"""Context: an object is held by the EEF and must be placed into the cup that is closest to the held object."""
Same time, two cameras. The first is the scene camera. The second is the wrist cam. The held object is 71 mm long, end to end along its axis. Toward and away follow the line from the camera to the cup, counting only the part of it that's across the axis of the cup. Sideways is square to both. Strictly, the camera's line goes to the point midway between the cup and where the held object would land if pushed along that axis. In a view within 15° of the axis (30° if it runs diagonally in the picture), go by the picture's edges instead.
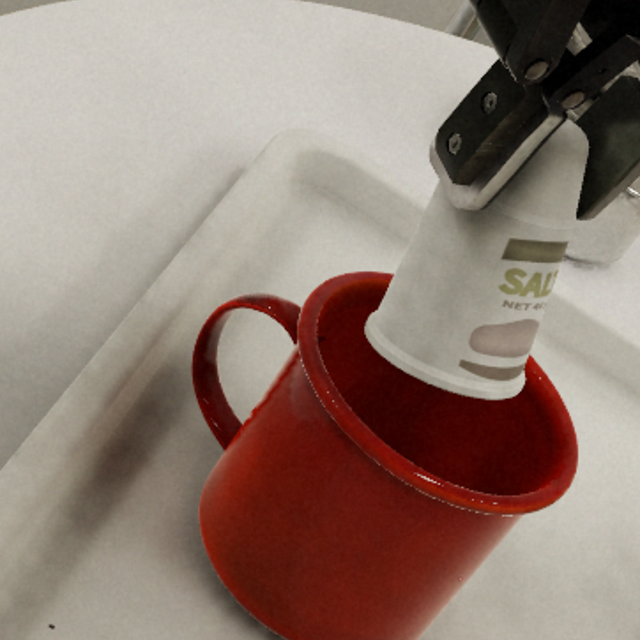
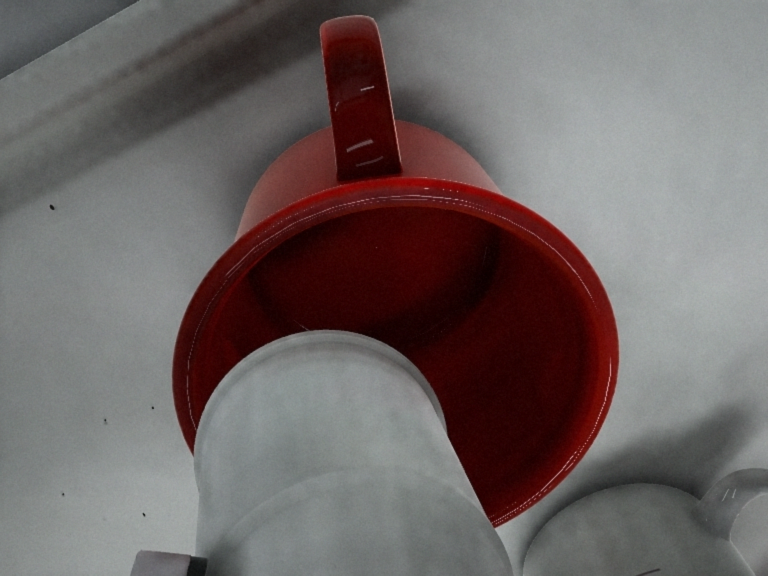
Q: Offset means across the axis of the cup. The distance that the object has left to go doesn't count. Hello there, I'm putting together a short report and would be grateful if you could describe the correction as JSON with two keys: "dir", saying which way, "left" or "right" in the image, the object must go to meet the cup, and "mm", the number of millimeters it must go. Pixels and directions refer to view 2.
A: {"dir": "right", "mm": 15.9}

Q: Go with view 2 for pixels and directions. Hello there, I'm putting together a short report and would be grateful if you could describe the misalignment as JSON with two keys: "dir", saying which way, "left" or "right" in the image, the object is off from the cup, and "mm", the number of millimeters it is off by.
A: {"dir": "left", "mm": 15.9}

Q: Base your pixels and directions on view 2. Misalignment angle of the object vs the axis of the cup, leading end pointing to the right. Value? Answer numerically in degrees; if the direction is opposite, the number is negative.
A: -6

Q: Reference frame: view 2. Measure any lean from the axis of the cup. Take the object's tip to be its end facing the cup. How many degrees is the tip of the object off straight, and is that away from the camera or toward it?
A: 15°, away from the camera

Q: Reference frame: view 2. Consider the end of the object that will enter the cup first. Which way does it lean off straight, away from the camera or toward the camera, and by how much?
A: Away from the camera, 15°

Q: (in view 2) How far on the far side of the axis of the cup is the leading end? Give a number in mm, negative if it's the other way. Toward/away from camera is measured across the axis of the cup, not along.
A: -1.1
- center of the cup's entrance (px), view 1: [447, 383]
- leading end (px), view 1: [443, 357]
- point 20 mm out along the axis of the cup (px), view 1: [484, 333]
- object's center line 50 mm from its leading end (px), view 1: [512, 189]
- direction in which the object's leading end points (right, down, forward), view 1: [-0.36, 0.88, 0.31]
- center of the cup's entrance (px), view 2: [401, 398]
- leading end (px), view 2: [323, 450]
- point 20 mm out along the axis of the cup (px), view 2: [413, 463]
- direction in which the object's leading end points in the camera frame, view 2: [-0.17, -0.17, 0.97]
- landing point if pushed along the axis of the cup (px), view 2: [323, 401]
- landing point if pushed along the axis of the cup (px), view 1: [415, 395]

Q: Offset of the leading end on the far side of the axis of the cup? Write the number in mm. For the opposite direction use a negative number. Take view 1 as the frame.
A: -15.1

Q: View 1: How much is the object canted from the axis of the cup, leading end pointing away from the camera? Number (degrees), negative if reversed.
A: -10

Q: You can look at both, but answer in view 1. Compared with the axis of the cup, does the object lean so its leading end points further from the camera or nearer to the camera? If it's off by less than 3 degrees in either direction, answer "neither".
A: nearer
